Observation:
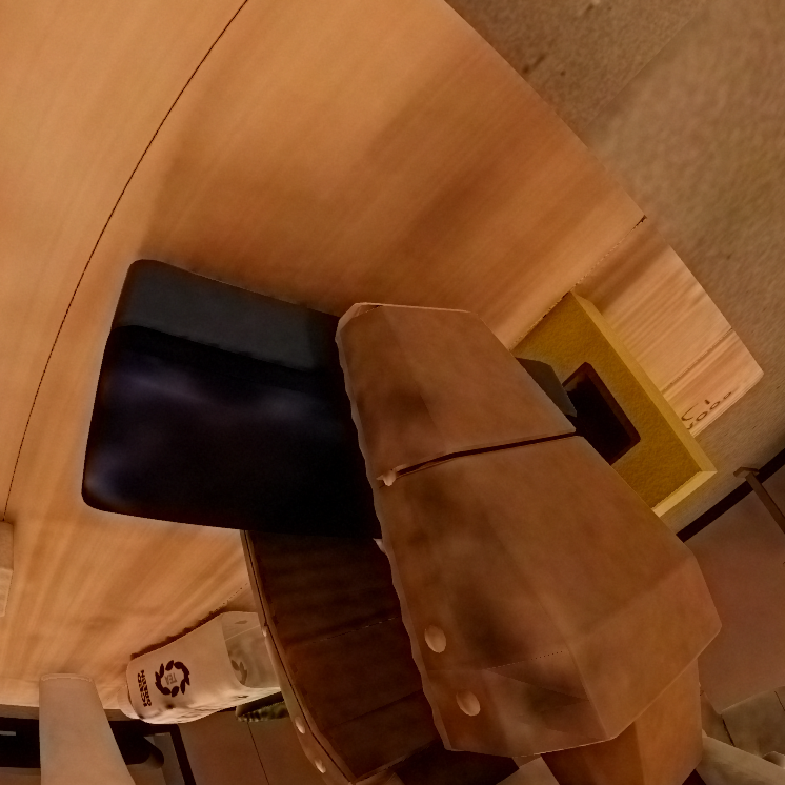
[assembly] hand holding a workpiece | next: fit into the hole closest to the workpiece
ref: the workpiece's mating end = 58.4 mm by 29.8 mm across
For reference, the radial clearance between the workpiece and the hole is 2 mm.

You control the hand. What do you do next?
Swing the workpiece's tail end 12 degrees toward the viewer, pivoting on its leading end. Move the workpiece 8.9 mm away from the viewer. Then slide it straight in.
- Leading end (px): (519, 456)
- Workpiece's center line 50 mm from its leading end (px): (380, 440)
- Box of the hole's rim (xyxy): [476, 369, 632, 537]
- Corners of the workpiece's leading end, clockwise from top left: (553, 364), (593, 437), (487, 538), (462, 469)
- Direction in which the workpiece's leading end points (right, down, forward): [0.81, 0.24, 0.54]
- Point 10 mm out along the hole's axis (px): (531, 455)
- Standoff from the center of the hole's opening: 28.9 mm
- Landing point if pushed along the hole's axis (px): (567, 459)
